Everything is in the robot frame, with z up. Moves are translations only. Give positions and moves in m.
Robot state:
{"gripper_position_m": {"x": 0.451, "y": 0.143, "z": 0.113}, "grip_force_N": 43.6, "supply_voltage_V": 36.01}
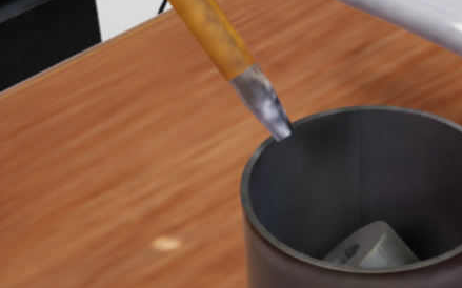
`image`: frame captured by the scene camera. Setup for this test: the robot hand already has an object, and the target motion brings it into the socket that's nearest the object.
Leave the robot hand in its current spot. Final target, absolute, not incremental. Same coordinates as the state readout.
{"x": 0.451, "y": 0.143, "z": 0.113}
